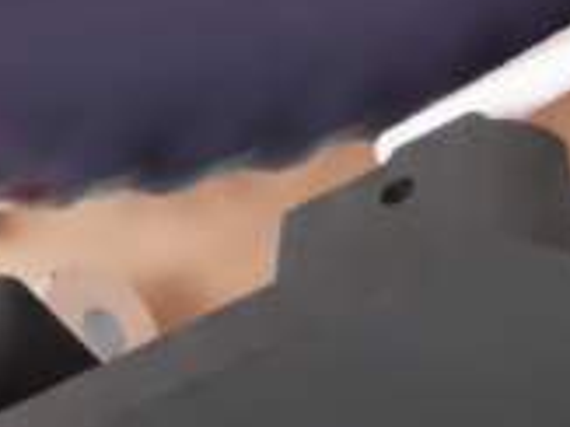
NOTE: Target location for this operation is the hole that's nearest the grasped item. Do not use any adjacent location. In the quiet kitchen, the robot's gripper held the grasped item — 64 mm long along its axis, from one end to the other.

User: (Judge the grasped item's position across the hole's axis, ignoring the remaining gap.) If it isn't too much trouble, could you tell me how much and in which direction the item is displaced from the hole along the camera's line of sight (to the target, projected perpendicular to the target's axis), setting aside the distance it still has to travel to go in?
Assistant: 3 mm toward the camera
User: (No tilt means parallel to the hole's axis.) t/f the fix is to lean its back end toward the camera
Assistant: false
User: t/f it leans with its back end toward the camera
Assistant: true
